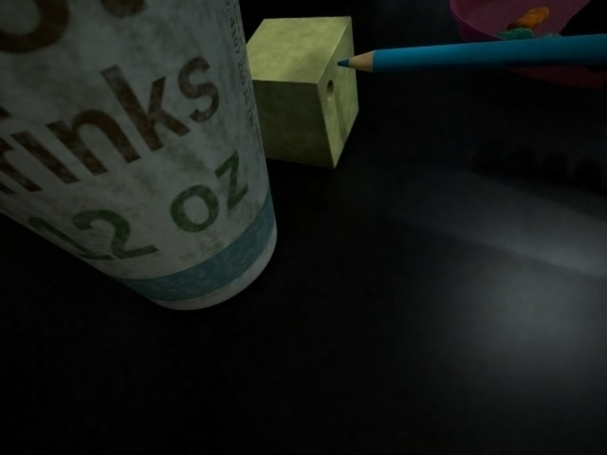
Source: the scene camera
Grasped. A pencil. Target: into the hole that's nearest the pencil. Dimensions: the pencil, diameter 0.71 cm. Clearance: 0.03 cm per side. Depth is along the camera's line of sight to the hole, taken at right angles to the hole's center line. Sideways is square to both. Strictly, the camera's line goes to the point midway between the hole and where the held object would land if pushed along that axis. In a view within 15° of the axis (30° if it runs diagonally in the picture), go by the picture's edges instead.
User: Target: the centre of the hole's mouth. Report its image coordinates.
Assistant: [330, 90]

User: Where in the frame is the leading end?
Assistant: [337, 63]

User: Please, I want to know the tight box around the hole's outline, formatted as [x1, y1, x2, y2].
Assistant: [326, 79, 333, 100]

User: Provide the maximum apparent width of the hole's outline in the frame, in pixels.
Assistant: 21 px

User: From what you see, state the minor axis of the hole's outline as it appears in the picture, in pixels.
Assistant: 7 px

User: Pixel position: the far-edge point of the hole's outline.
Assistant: [333, 90]

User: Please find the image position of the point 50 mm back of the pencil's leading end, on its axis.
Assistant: [491, 55]

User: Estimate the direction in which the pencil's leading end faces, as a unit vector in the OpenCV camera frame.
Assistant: [-0.88, -0.19, 0.44]

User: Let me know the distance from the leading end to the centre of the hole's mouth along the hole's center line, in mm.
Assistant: 3 mm

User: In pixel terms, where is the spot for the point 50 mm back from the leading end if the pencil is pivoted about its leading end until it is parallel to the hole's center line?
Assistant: [487, 68]

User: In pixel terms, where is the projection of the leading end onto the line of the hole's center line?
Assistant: [336, 90]

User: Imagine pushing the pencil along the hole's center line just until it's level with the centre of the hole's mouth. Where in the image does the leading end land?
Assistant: [330, 63]

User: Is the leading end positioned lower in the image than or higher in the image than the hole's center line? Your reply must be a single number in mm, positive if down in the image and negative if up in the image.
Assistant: -9

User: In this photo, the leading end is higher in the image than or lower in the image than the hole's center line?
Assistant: Higher

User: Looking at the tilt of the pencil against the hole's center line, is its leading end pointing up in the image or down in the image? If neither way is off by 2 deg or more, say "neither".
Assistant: Down

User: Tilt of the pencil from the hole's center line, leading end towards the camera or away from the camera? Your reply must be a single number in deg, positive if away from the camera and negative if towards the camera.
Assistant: 4

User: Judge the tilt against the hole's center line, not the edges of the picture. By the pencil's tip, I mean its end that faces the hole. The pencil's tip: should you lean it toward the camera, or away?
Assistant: toward

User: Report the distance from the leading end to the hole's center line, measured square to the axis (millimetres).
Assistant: 9 mm

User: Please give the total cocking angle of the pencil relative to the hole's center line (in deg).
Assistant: 6 deg
